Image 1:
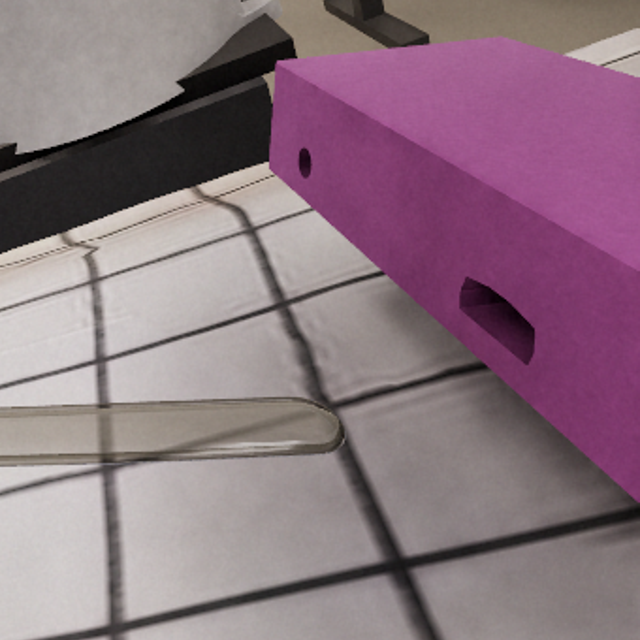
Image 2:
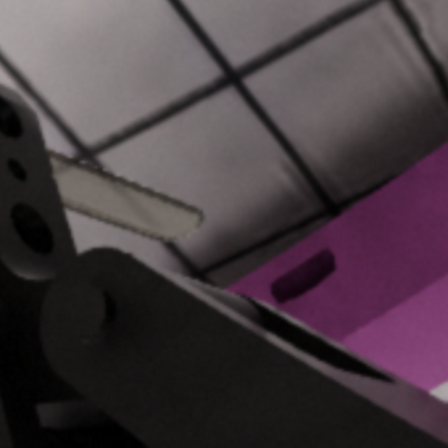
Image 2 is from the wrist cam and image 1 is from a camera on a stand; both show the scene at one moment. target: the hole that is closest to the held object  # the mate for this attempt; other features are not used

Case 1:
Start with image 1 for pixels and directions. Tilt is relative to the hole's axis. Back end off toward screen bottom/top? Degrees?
Toward screen top, 5°
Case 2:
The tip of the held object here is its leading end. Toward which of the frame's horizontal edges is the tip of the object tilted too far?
Toward the bottom edge
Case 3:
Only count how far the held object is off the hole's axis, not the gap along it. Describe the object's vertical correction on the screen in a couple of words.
Move it up
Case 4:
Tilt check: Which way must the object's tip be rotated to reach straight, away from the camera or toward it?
The tip must be rotated 3° toward the camera.
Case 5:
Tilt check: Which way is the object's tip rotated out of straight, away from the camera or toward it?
The tip is rotated 3° away from the camera.
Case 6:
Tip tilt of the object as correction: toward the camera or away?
As correction, the tip should be tilted 3° toward the camera.
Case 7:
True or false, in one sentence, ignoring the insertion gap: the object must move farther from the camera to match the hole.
True, it must move farther from the camera.
